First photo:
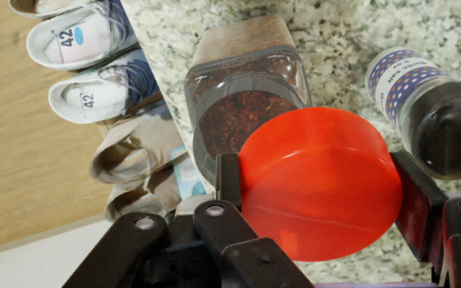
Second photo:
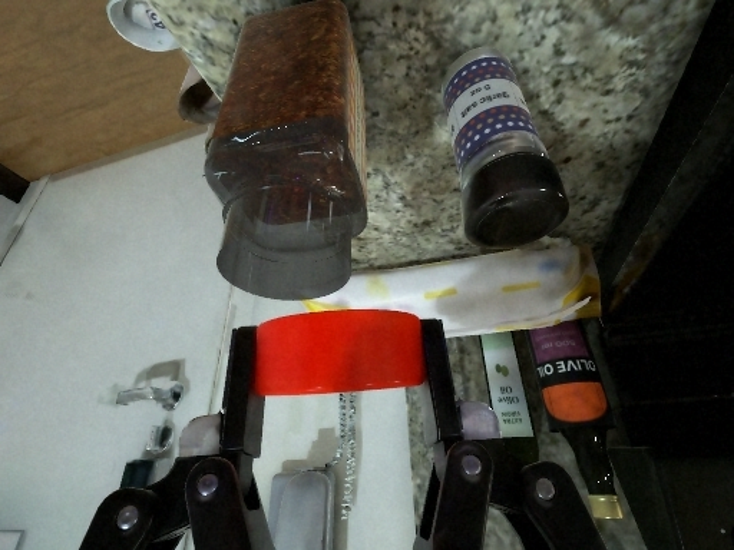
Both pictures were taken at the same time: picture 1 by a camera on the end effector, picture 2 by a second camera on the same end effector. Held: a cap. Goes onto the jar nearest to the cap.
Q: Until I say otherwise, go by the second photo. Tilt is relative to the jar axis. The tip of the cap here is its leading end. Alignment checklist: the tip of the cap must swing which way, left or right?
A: right
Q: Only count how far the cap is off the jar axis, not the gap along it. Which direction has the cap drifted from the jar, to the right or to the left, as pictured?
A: It has drifted to the right.
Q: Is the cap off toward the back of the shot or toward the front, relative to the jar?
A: Toward the front
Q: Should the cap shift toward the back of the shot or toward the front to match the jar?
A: Toward the back
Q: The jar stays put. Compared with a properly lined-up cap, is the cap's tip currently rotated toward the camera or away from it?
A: The tip is rotated 13° toward the camera.
